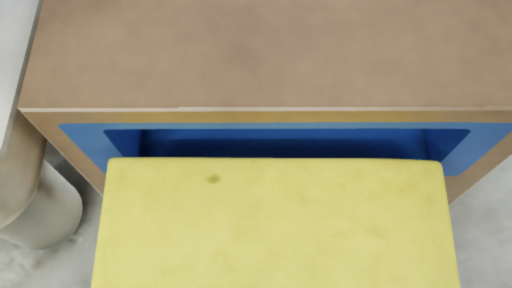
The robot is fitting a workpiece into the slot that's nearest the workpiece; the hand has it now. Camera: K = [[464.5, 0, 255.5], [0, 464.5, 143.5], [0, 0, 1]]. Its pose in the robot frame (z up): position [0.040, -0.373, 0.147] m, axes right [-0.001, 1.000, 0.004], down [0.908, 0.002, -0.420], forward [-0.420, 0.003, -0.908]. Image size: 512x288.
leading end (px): [273, 172]
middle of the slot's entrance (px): [284, 153]
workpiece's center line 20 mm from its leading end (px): [273, 262]
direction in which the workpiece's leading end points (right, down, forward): [0.01, -0.92, 0.40]
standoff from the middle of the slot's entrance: 2.1 mm
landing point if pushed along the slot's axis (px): [272, 164]

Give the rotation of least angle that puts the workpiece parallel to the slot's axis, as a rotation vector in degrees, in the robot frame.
[0, -1, 0]

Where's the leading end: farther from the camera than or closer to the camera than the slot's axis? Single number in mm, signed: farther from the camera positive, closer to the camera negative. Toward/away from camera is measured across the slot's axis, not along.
6.0

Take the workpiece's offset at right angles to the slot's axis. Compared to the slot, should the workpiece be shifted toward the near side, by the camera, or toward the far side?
Toward the near side, 6.0 mm.

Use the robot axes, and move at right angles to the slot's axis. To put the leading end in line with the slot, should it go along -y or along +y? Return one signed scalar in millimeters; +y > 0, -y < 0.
2.2

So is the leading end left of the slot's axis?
yes

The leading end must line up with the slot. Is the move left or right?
right

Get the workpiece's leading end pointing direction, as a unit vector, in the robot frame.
[-1.00, 0.01, 0.02]

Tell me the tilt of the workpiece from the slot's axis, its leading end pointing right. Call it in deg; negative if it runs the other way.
0

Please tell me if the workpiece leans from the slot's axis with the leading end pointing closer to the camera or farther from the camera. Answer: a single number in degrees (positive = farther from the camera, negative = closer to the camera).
-1

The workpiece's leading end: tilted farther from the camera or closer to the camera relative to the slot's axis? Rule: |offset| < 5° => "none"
none

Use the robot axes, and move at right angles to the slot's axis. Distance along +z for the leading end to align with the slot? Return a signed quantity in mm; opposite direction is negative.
6.1

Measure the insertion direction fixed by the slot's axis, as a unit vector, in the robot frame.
[-1.00, 0.00, 0.00]
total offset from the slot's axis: 6.5 mm
